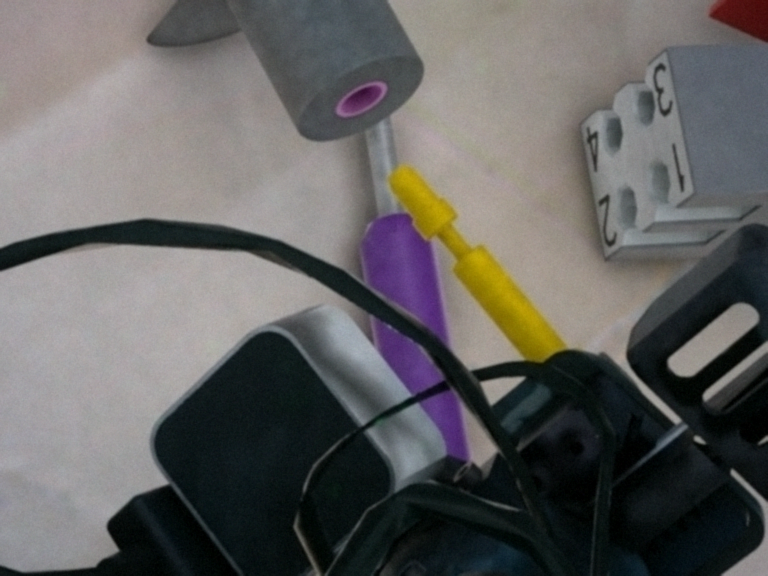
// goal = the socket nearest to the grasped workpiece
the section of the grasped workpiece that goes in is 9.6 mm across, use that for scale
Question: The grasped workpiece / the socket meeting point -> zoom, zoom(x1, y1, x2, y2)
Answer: zoom(200, 20, 520, 340)
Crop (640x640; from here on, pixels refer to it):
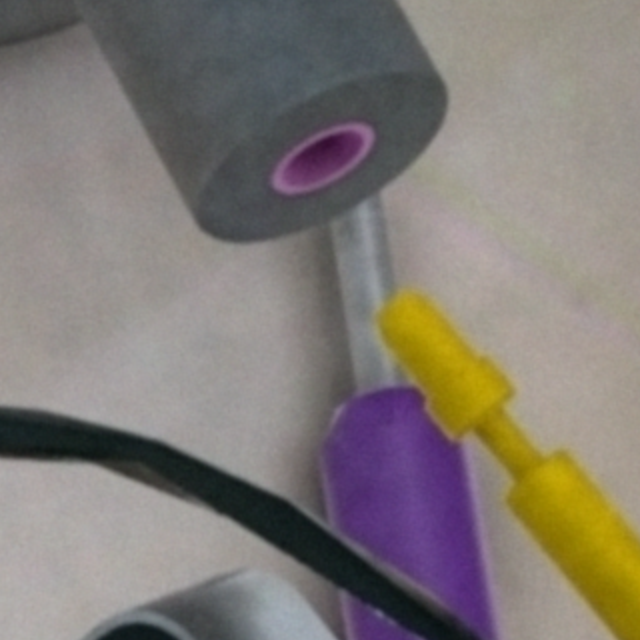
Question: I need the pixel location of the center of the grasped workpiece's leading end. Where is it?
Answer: [391, 302]
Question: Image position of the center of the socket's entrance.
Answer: [323, 158]
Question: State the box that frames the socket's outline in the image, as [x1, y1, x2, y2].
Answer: [282, 130, 364, 186]
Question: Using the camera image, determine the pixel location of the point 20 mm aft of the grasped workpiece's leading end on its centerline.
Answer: [501, 435]
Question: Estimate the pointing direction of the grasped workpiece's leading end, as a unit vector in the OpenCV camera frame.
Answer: [-0.63, -0.77, 0.07]
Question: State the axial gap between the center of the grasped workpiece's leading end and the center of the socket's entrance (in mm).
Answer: 20.6
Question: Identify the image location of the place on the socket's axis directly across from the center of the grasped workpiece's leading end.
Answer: [402, 300]
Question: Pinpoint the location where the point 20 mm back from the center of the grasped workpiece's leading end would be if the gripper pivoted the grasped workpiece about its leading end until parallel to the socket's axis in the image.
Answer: [469, 443]
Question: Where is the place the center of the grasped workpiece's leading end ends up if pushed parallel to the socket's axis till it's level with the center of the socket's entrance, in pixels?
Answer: [311, 160]
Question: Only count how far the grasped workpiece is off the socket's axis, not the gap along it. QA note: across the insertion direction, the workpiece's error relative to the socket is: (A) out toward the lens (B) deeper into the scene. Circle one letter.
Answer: A
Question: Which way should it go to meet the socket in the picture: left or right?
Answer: Right
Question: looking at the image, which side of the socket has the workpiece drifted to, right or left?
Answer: left
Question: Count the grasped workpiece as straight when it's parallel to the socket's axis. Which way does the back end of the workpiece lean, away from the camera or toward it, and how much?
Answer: Away from the camera, 17 degrees.
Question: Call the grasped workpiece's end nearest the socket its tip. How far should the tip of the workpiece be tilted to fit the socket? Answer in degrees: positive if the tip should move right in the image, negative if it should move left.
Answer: +10°
